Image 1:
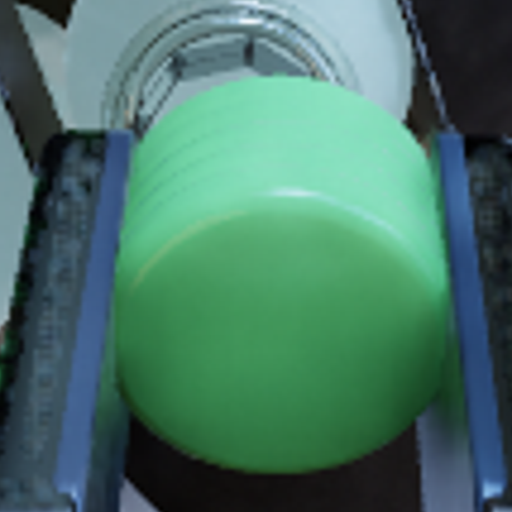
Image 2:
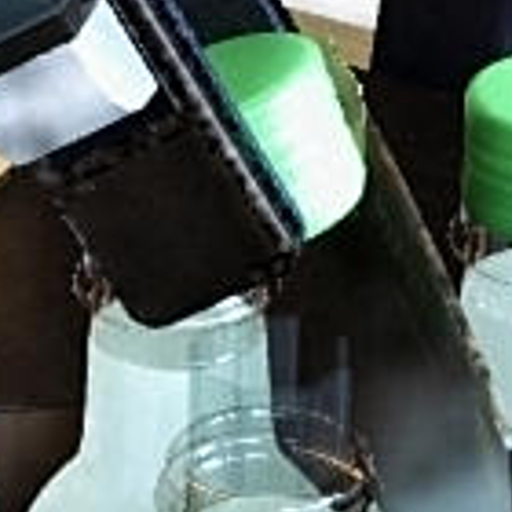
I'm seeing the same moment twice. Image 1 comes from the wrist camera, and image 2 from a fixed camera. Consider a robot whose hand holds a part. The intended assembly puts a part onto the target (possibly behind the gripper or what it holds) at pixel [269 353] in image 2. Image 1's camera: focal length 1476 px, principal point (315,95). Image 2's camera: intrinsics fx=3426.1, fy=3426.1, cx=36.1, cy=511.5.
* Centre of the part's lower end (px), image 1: (279,209)
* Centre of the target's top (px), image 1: (230,159)
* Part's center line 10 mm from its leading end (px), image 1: (278,282)
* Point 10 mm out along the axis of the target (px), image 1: (228,180)
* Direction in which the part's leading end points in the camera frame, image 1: [-0.02, -0.48, 0.88]
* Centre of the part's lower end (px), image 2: (262,215)
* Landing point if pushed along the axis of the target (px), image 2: (261,370)
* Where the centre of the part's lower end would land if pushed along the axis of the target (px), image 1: (276,161)
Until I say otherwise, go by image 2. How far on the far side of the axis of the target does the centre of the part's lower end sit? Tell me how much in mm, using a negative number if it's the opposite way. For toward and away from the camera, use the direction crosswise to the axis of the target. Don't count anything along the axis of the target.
-4.2
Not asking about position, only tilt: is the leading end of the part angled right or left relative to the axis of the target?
Right
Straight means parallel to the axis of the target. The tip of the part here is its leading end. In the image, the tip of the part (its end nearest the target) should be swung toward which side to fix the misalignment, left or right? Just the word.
left
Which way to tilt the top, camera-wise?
Toward the camera.
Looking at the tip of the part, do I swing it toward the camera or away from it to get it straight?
Away
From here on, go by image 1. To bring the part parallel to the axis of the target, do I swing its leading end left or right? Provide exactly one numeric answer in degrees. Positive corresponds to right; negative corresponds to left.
-1
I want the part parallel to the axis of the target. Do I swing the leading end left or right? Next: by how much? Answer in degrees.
1 degree left
